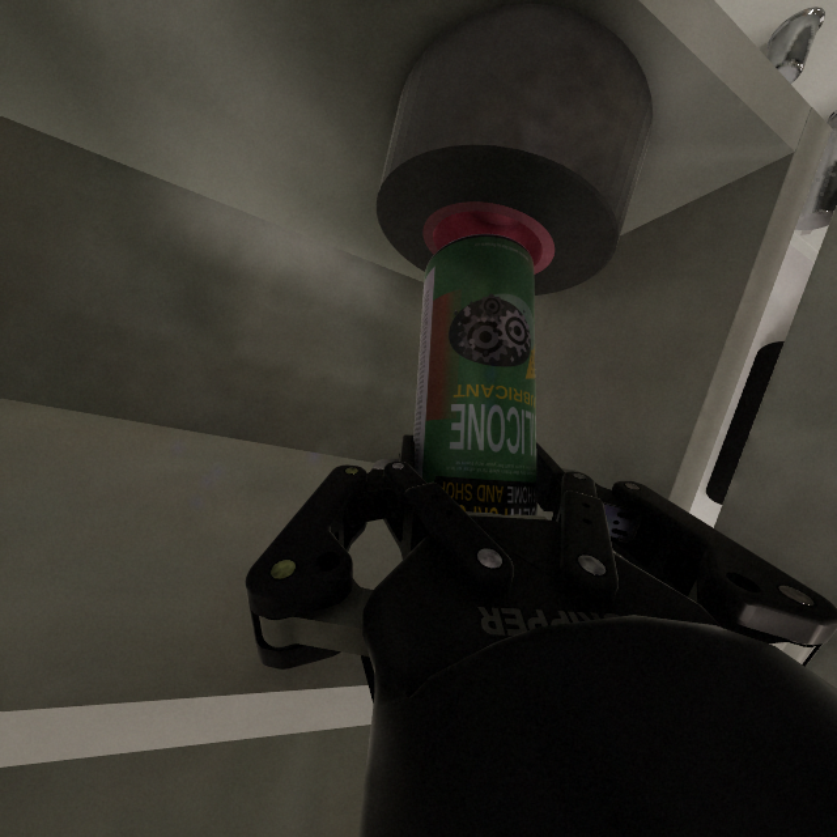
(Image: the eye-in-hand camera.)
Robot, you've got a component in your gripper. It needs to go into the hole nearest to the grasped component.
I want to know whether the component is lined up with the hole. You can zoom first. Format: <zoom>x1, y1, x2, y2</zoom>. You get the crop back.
<zoom>270, 190, 680, 600</zoom>
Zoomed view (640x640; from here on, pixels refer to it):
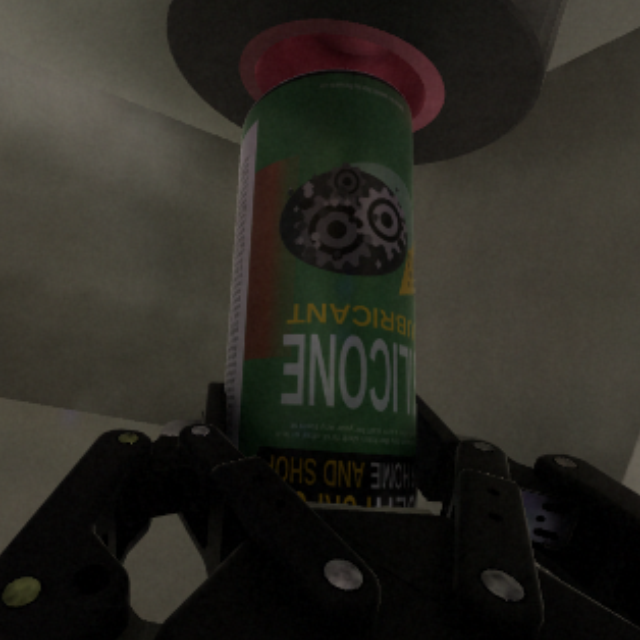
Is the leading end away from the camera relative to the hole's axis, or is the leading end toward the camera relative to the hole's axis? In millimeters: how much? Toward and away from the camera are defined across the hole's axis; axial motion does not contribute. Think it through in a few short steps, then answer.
Leading end at (323, 132), hole at (336, 92)
Gap along the axis ≈ 17.9 mm
Pushed straight in, it lands at (336, 87)
Its miss has a component of 5.3 px toward the camera
Scale that way ≈ 1.39 px/mm
Offset = 5.3 / 1.39 = 3.8 mm
=> Toward, 3.8 mm
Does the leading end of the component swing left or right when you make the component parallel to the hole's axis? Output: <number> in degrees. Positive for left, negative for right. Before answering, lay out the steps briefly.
Leading end at (323, 132)
50 mm back along its center line: (320, 248)
If it were straight, that would be at (290, 255)
The difference has a component of 26.2 px right
At about 2.53 px/mm, that's 26.2 / 2.53 = 10.4 mm
Its tail end leans asin(10.4 / 50) = 12° that way, so its leading end points left
=> -12
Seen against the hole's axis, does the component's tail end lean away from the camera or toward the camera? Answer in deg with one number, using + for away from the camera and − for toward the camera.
-15
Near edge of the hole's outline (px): (352, 36)
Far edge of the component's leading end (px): (315, 179)
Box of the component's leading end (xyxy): [244, 65, 410, 179]
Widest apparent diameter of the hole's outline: 173 px
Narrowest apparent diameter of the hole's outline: 97 px
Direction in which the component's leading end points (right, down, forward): [0.06, -0.98, 0.18]
